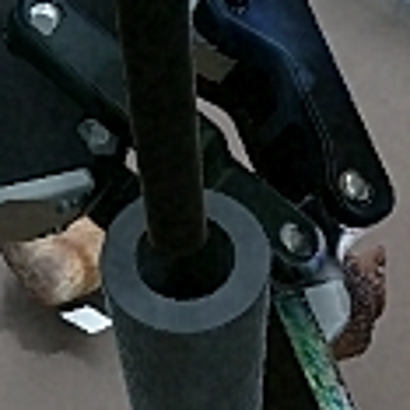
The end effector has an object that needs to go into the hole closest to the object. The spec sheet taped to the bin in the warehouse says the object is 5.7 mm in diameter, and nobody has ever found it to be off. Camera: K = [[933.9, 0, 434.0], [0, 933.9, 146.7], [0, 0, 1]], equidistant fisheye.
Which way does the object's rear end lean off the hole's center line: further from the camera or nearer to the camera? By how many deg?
4.3° further
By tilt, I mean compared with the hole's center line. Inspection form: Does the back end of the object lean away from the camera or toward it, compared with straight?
The back end leans 4.3° away from the camera.
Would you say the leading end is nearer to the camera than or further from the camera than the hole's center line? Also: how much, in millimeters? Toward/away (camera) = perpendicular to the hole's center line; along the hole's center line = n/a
3 mm nearer
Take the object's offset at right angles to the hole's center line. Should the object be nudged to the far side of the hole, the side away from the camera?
Yes
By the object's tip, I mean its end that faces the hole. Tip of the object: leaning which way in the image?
Right
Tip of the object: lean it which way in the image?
Left
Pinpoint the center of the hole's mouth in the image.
(184, 255)
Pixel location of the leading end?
(178, 233)
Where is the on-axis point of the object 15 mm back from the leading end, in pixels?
(165, 125)
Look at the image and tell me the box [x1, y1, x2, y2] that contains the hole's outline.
[134, 213, 235, 300]
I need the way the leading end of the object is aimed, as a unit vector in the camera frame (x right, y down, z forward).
[-0.13, 0.68, 0.72]
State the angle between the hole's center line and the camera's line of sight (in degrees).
32.0
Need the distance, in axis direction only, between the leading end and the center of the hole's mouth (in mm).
9
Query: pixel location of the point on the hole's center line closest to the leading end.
(182, 206)
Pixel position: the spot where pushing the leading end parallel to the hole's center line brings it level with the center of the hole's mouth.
(181, 282)
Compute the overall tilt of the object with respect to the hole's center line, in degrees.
4.9
